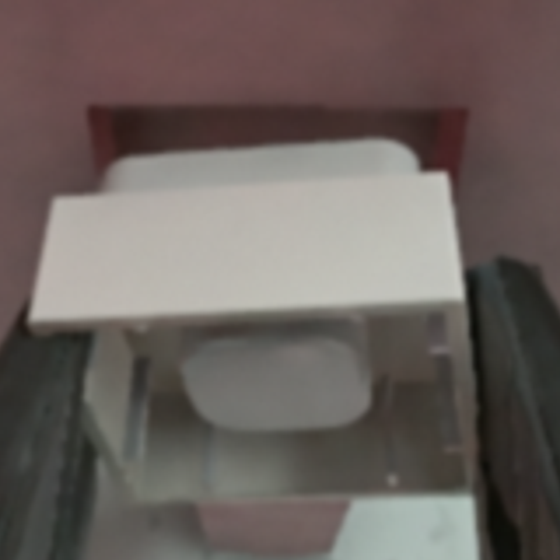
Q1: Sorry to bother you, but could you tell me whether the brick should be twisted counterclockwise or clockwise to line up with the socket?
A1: Clockwise
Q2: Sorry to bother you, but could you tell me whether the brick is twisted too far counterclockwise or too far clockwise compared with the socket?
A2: Counterclockwise
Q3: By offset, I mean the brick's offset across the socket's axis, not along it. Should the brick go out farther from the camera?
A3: Yes
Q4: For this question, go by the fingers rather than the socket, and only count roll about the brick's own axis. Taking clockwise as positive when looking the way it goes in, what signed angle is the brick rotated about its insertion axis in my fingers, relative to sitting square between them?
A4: -10°
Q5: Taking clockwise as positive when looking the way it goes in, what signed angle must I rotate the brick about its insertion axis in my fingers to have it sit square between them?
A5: 10°
